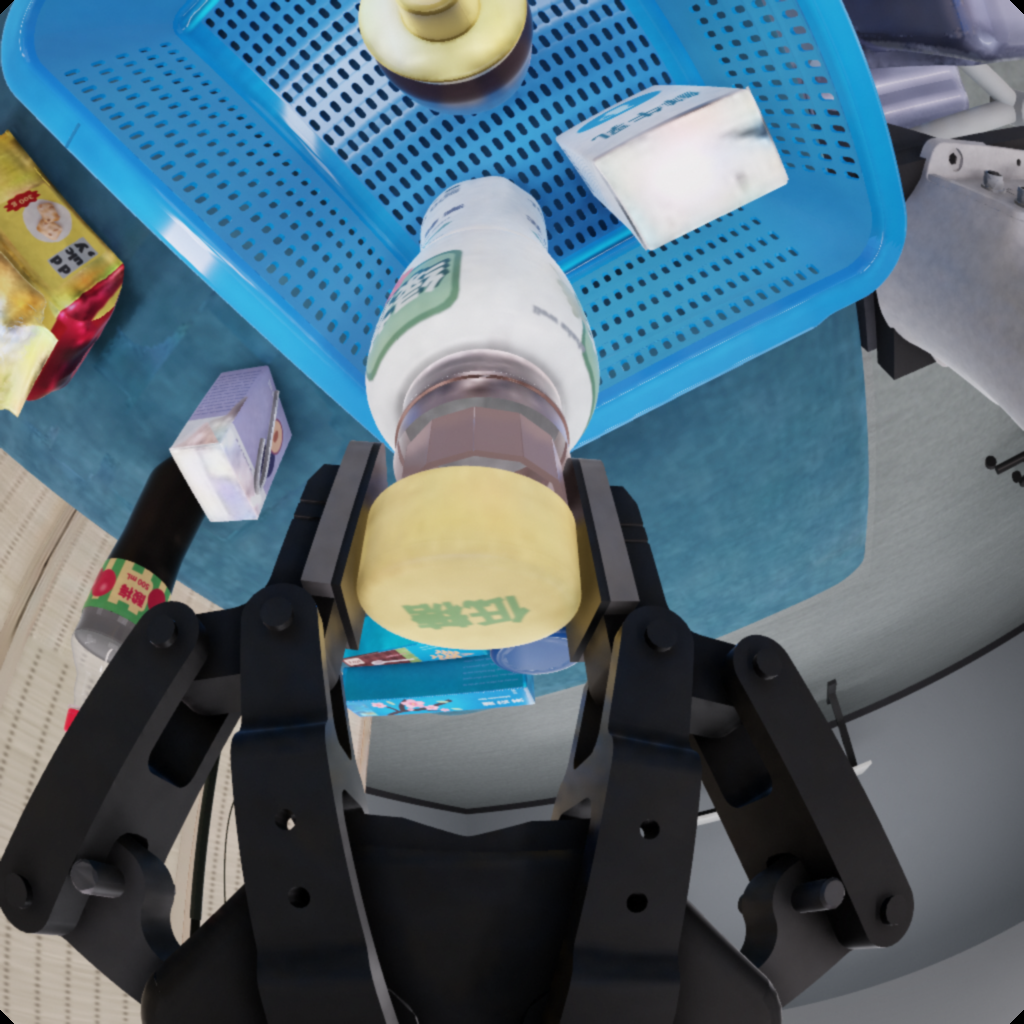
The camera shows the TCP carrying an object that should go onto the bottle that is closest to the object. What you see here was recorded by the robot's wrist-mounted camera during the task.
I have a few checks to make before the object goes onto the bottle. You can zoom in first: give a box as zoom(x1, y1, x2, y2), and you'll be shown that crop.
zoom(340, 370, 640, 670)
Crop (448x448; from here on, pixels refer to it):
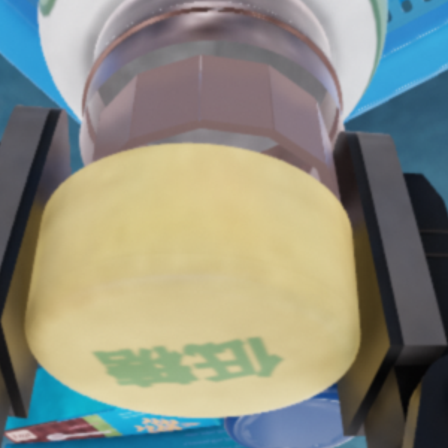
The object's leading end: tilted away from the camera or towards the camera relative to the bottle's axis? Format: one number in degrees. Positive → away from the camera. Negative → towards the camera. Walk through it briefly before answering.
If it were straight, the object would be seen about 50° from end-on
It's seen about 56° from end-on
Its rear end leans 56 - 50 = 6° away from the camera, so its leading end points towards the camera
Answer: -6
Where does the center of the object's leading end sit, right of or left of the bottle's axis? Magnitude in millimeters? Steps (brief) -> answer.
Leading end at (196, 245), bottle at (212, 218)
Gap along the axis ≈ 4.6 mm
Pushed straight on, it lands at (196, 219)
Its miss has a component of 16.3 px left
Scale that way ≈ 7.45 px/mm
Offset = 16.3 / 7.45 = 2.2 mm
Answer: Left, 2.2 mm
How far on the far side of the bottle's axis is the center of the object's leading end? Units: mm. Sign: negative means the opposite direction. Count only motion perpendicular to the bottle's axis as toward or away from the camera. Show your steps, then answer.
Leading end at (196, 245), bottle at (212, 218)
Gap along the axis ≈ 4.6 mm
Pushed straight on, it lands at (196, 219)
Its miss has a component of 1.2 px away from the camera
Scale that way ≈ 5.0 px/mm
Offset = 1.2 / 5.0 = 0.2 mm
Answer: 0.2
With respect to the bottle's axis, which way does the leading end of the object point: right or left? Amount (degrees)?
Right, 1°
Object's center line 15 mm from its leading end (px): (191, 349)
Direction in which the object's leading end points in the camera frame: [-0.01, -0.80, 0.59]
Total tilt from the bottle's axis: 6°
